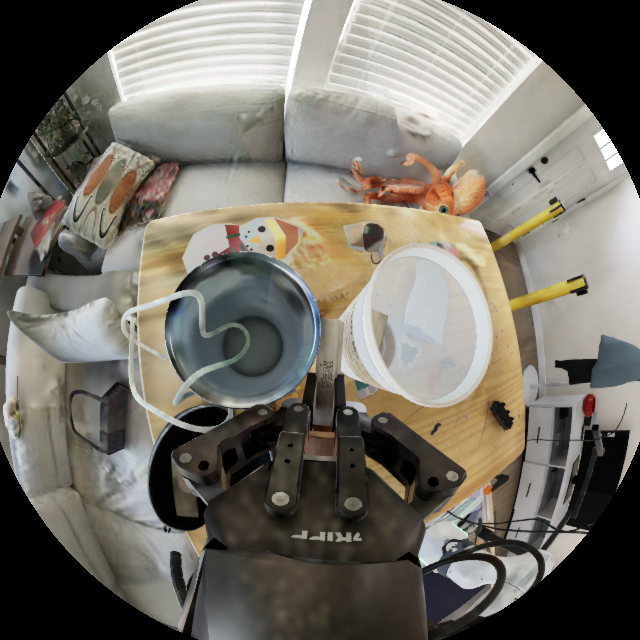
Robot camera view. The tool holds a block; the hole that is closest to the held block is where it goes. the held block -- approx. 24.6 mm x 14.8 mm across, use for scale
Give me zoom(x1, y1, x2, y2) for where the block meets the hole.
zoom(260, 310, 420, 470)
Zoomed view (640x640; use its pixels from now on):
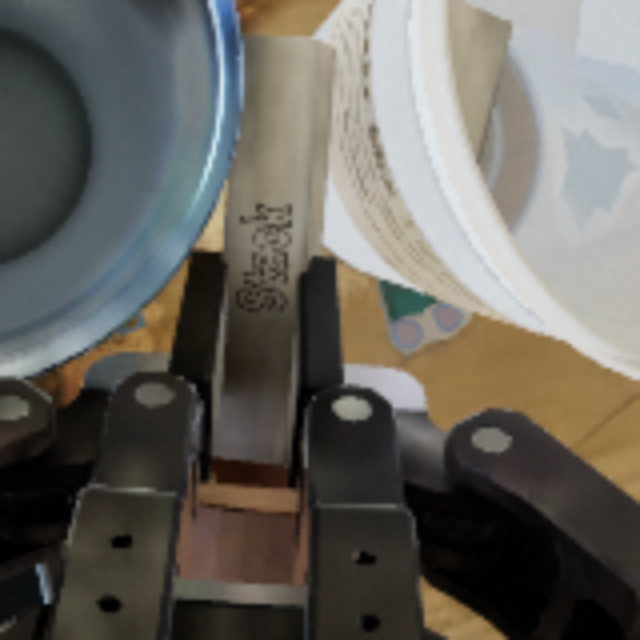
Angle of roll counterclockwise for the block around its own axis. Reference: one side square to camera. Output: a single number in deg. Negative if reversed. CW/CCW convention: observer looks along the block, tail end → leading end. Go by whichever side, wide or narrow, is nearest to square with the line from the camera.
-9
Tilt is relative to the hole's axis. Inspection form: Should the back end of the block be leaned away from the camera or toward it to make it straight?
The back end should be leaned 11° away from the camera.
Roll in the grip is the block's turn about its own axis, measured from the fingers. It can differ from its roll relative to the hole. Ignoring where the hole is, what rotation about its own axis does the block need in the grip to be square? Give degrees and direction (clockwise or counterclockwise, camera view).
9° counterclockwise
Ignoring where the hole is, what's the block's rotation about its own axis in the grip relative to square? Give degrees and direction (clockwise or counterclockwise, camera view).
9° clockwise
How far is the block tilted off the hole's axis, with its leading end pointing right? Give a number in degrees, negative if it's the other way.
2
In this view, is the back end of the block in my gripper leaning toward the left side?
Yes
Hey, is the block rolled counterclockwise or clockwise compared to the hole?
clockwise
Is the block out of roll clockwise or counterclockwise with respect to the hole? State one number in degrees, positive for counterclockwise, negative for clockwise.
-17
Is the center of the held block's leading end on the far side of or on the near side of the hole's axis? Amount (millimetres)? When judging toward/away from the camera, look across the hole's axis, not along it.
Can't tell exactly from this view: somewhere between 4 mm to the near side and 11 mm to the far side. A closer look or another angle would help.
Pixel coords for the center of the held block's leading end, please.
(261, 439)
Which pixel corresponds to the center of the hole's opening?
(258, 470)
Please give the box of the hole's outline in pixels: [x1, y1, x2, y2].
[204, 451, 319, 491]
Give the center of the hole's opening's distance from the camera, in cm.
18.4 cm
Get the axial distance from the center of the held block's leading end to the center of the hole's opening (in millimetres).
6 mm
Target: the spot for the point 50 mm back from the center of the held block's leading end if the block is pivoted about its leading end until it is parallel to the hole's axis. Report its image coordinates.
(289, 180)
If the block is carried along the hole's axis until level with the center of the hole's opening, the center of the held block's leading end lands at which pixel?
(257, 470)
